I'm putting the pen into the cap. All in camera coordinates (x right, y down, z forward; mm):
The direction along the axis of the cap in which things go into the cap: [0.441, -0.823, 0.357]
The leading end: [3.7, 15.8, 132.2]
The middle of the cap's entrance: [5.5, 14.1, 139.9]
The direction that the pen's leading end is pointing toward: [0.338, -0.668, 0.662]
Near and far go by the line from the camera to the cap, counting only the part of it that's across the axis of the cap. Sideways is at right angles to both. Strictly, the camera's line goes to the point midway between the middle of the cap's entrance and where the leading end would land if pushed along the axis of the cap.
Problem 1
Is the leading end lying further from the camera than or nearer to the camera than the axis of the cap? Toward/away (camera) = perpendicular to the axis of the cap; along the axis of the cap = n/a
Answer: Nearer
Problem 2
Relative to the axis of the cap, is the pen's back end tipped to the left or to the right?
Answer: Right
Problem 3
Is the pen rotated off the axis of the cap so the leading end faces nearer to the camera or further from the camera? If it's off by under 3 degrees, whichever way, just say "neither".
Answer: Further
